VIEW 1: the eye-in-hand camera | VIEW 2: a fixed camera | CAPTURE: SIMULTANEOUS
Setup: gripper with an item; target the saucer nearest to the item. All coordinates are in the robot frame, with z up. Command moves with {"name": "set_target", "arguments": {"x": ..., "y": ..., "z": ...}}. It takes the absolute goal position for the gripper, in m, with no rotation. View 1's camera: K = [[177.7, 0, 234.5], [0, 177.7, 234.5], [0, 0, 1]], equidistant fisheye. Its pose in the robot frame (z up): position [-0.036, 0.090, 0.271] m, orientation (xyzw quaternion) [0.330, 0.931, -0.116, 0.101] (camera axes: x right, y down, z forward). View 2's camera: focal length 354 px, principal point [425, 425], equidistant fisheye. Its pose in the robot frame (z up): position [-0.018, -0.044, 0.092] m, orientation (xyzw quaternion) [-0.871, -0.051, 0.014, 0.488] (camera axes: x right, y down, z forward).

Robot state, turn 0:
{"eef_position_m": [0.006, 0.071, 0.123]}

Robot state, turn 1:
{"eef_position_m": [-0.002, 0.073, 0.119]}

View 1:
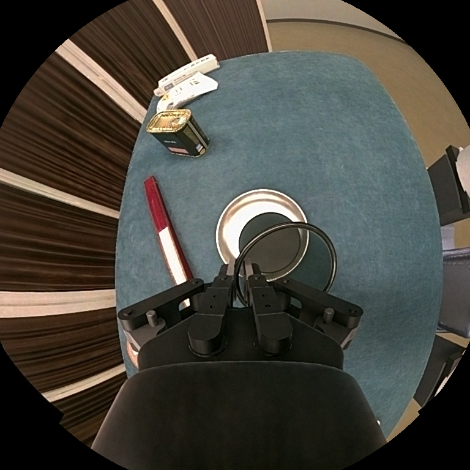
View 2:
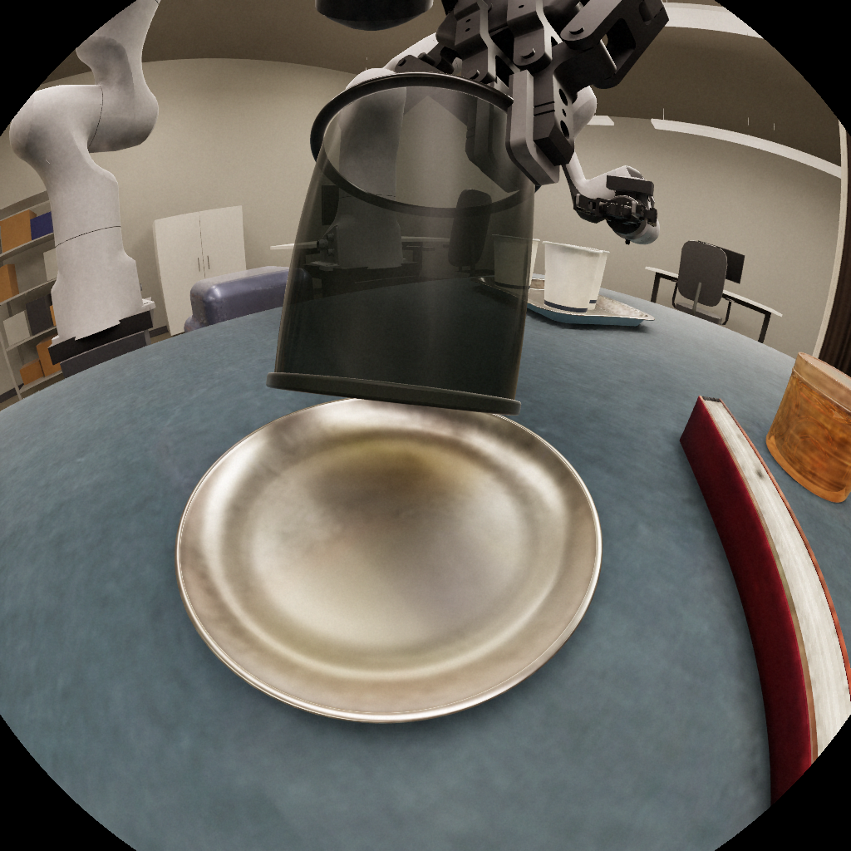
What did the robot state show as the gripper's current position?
[-0.002, 0.073, 0.119]
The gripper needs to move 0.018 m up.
{"name": "set_target", "arguments": {"x": -0.002, "y": 0.073, "z": 0.137}}
